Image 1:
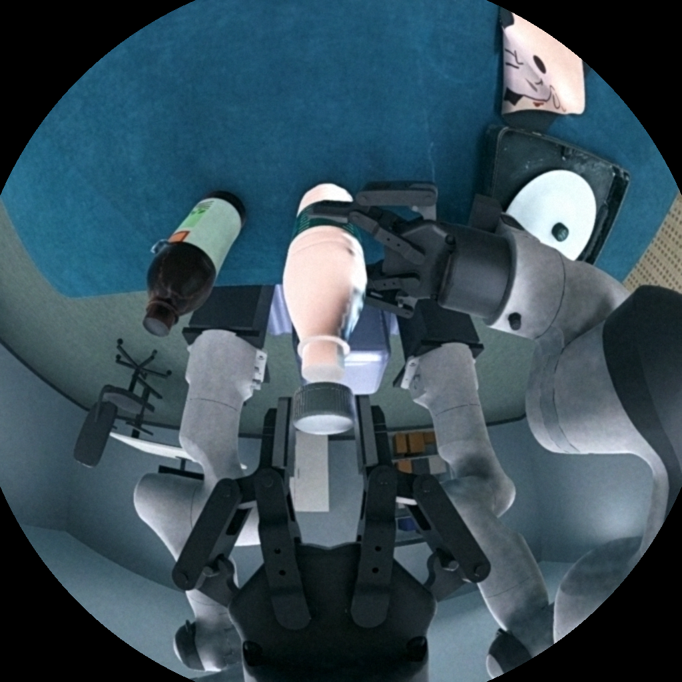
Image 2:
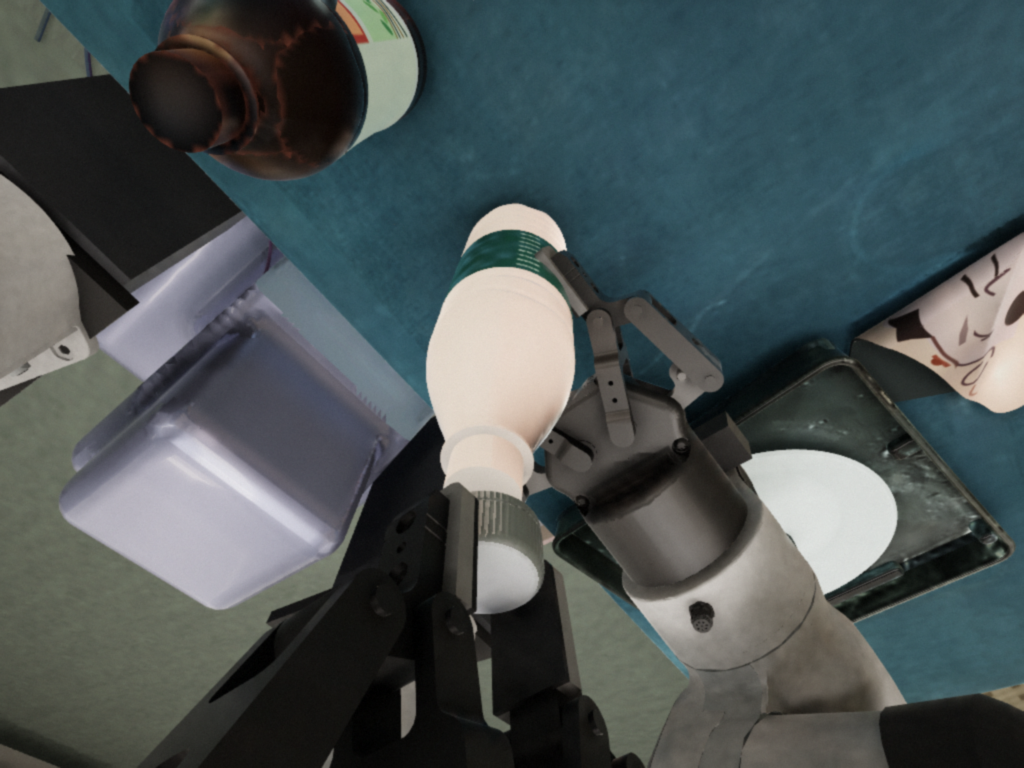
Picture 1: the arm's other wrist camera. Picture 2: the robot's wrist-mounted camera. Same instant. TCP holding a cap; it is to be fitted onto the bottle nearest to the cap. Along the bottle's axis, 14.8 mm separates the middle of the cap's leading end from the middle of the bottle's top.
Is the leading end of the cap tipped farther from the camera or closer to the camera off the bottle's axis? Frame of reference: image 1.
farther

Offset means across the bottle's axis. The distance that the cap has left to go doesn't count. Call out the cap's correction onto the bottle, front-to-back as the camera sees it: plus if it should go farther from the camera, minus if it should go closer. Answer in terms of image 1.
+3 mm

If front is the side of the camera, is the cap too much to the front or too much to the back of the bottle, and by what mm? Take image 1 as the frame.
Too much to the front, 3 mm.
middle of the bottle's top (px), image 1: (323, 374)
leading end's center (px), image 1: (324, 395)
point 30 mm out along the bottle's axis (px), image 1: (323, 424)
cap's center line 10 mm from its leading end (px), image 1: (324, 412)
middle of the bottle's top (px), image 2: (482, 496)
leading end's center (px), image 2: (485, 530)
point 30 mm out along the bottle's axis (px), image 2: (470, 577)
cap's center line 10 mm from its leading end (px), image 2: (483, 558)
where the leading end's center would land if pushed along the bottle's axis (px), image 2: (490, 493)
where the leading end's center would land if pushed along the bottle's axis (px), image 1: (324, 371)
